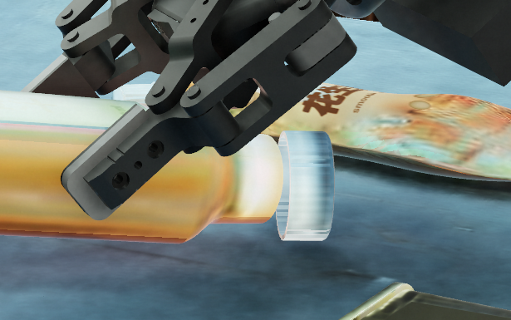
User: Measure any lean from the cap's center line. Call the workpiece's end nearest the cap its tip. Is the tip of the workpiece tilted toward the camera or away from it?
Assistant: away

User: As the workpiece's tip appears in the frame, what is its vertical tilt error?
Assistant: Tip tilted down

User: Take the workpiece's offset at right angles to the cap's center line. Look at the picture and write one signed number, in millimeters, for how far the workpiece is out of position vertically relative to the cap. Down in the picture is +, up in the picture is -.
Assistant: -2 mm

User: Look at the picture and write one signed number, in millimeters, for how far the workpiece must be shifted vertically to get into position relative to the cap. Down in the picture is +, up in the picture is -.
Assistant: +2 mm
